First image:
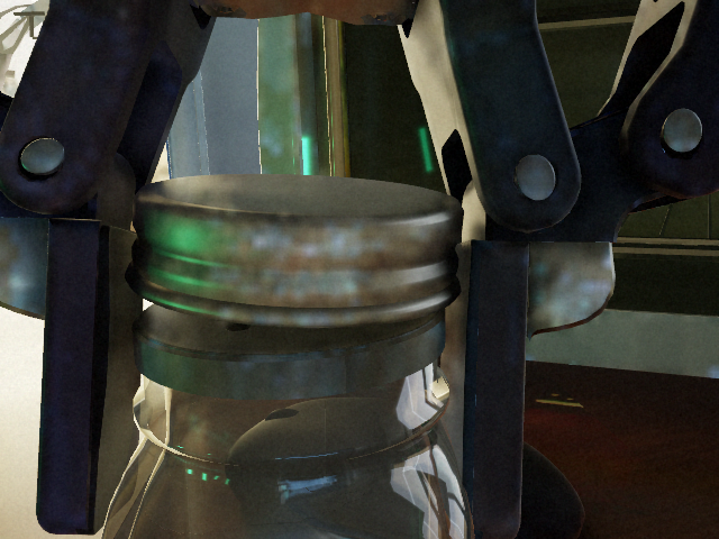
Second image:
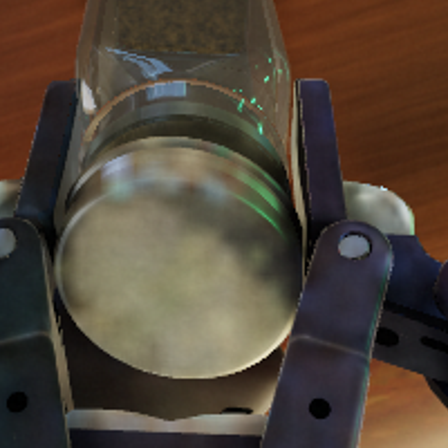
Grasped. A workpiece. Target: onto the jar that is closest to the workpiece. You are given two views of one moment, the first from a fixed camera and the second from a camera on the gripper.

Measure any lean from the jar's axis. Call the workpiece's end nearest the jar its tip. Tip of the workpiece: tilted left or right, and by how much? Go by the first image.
Left by 4.7°
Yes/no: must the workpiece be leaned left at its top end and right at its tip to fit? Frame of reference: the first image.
yes
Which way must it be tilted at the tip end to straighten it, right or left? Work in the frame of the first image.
right
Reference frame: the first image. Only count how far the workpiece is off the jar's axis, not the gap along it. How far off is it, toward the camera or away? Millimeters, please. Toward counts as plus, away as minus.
-4.5 mm
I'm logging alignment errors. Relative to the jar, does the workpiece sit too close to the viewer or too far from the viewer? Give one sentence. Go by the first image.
It sits too far from the viewer.
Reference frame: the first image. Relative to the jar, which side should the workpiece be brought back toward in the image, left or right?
Left
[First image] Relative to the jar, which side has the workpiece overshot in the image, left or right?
Right
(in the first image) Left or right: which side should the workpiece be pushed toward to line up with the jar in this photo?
left
